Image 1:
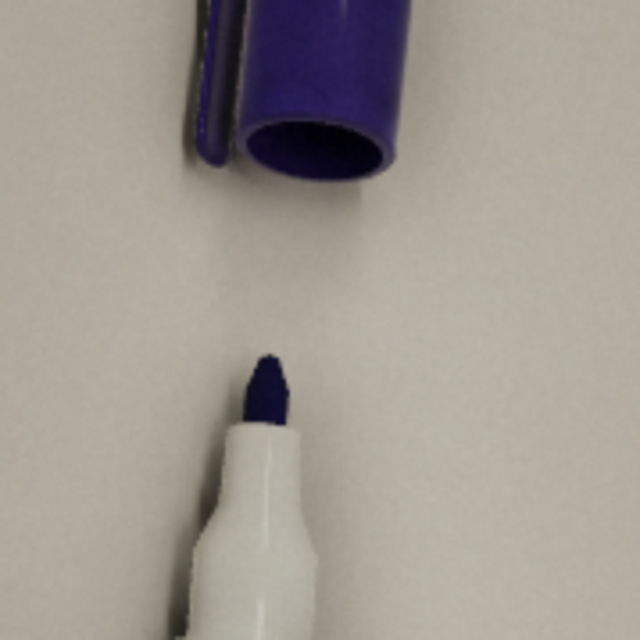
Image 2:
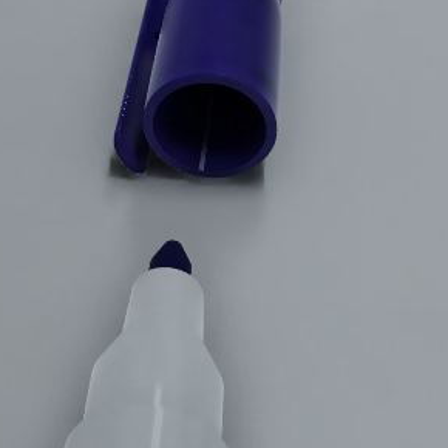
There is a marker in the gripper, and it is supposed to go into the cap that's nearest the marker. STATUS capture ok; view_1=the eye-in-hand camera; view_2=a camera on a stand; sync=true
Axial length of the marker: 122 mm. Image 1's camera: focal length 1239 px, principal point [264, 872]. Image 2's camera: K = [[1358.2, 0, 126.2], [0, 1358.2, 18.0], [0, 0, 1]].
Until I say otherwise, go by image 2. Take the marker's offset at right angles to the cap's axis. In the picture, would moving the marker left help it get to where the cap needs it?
No

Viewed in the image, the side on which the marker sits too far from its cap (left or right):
Left

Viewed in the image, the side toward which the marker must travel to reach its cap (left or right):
Right

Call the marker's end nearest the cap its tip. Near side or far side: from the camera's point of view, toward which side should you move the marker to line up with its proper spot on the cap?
Near side

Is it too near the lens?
No

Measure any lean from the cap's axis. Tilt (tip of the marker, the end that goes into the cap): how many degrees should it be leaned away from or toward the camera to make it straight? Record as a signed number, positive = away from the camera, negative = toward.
-2°
